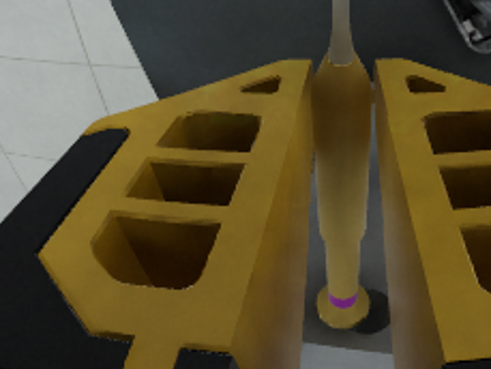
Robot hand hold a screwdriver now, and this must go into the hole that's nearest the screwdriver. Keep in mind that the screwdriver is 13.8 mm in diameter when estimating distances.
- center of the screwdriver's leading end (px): (343, 307)
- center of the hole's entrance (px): (366, 311)
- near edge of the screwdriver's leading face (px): (342, 330)
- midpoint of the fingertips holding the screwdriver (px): (341, 82)
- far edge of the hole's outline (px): (366, 288)
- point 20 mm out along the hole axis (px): (368, 281)
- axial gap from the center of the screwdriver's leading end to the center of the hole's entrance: 4 mm
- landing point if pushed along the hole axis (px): (343, 312)
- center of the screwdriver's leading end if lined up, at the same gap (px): (366, 306)
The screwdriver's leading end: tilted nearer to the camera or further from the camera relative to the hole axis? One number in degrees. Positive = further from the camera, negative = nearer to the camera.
3
